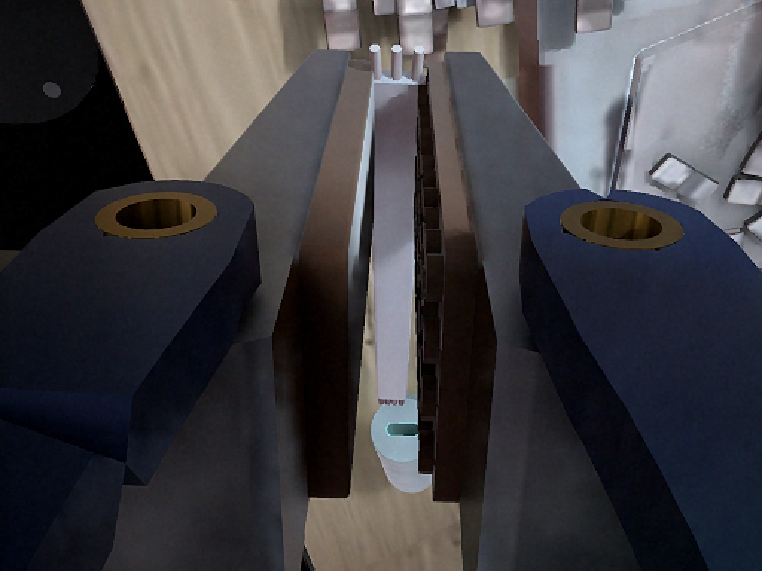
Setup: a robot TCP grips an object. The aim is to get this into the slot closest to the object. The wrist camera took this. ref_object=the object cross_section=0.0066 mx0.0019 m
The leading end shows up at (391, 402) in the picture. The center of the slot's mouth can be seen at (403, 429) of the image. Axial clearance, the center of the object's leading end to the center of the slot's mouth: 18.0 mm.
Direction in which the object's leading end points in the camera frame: [0.01, 0.47, 0.88]
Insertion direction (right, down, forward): [0.07, 0.37, 0.93]
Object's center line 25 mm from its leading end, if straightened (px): (383, 372)
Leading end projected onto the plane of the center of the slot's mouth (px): (395, 420)
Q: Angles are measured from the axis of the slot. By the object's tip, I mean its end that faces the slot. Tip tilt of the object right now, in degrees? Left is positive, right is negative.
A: +3.8°
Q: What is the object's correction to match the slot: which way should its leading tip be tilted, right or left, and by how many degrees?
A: Right, 3.8 degrees
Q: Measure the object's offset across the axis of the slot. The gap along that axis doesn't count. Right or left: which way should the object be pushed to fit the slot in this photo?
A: It should be pushed to the right.
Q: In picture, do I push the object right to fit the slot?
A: Yes
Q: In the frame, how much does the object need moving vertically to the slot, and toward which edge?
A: 2.3 mm, toward the bottom edge
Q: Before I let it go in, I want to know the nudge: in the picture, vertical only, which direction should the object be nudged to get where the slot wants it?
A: Down
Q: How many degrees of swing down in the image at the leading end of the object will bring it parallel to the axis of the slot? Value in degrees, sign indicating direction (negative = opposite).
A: -6.2
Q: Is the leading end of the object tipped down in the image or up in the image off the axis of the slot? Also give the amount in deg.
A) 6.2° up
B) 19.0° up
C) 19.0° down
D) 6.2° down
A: D
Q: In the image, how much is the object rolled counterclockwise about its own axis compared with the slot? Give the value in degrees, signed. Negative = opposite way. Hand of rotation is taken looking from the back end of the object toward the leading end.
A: -0.4
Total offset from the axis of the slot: 2.9 mm
